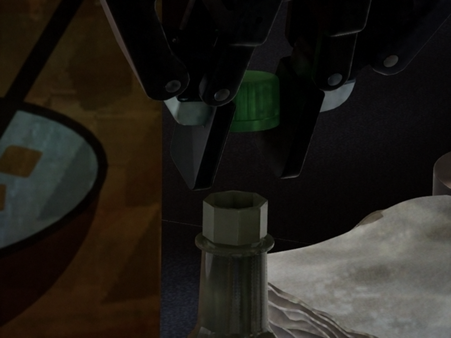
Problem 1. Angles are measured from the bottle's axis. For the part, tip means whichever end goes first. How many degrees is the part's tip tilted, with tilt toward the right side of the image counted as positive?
2°

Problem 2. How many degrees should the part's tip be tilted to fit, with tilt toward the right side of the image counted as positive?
-2°

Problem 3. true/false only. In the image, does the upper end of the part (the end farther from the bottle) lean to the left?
true

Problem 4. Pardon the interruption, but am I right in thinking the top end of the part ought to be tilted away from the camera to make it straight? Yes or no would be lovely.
No

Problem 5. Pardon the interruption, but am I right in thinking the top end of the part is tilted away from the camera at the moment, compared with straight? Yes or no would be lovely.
Yes

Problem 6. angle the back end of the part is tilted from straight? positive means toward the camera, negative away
-4°

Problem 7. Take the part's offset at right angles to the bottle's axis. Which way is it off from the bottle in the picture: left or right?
Right

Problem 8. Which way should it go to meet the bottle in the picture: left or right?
Left

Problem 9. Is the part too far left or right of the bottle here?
right
